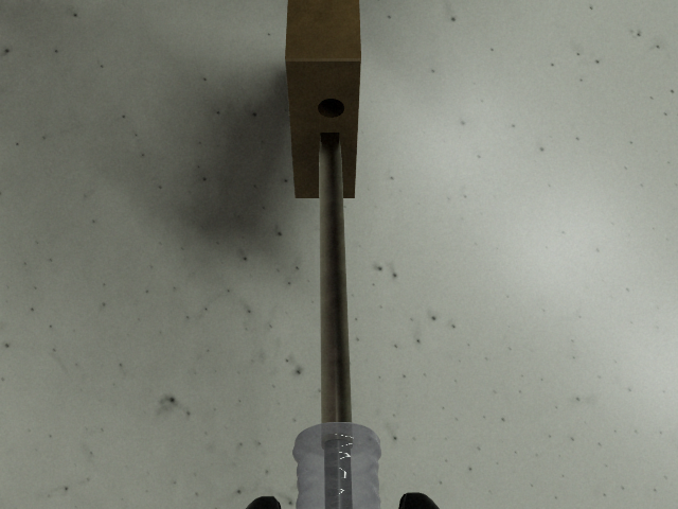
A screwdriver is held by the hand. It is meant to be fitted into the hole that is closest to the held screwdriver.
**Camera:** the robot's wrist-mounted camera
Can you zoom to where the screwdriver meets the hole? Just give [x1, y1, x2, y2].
[240, 70, 460, 290]
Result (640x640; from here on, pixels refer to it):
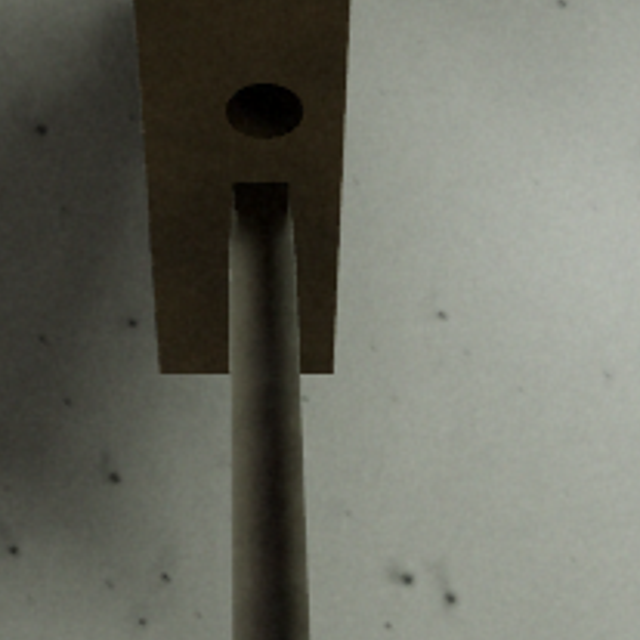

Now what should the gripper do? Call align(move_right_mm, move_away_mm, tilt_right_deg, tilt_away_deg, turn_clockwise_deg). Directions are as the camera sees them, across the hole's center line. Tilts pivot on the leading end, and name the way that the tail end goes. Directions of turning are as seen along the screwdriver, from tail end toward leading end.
align(0.3, -5.3, -1, 7, 0)
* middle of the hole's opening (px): (264, 111)
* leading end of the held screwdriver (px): (260, 185)
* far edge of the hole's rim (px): (264, 139)
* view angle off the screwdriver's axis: 40.6°
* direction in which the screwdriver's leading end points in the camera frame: [-0.02, -0.77, 0.64]
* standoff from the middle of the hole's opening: 2.3 mm
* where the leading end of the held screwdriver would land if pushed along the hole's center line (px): (260, 162)
